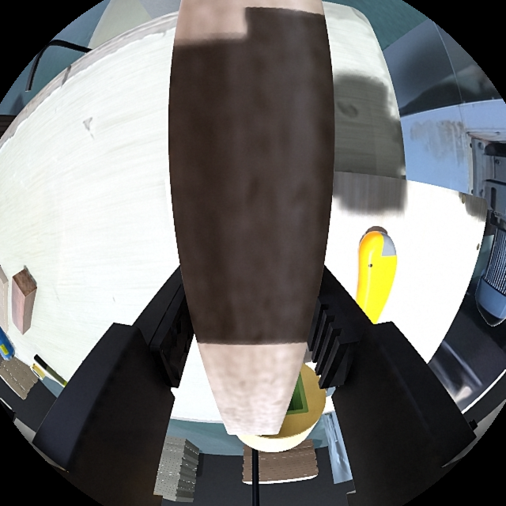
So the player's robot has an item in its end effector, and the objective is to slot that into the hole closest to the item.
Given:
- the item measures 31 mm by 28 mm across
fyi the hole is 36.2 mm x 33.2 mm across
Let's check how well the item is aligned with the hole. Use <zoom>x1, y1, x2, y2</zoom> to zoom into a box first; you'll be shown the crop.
<zoom>110, 246, 370, 506</zoom>
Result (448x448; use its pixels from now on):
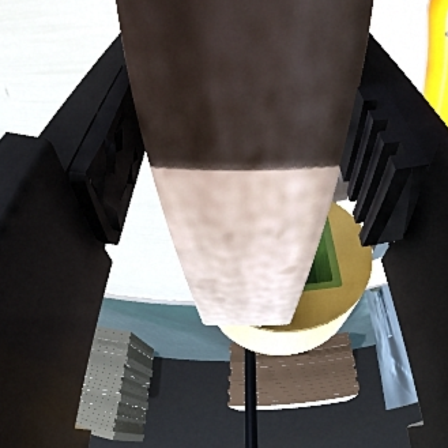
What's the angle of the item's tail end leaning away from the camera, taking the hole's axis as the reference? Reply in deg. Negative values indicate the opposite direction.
-2
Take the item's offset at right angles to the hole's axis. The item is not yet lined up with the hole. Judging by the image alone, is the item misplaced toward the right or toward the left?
Toward the left
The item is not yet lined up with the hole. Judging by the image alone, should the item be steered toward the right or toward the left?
Toward the right
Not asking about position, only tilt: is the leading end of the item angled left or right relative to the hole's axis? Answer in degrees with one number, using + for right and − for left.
-1
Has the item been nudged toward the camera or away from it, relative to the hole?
Toward it
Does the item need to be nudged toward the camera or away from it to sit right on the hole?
Away from it
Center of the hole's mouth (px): (286, 253)
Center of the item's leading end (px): (246, 293)
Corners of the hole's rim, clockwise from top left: (244, 225), (321, 221), (333, 281), (245, 287)
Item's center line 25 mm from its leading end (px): (246, 269)
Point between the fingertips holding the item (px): (244, 59)
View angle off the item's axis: 20 degrees
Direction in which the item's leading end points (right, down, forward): [0.00, 0.92, 0.40]
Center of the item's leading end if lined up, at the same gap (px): (287, 243)
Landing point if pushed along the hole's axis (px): (246, 302)
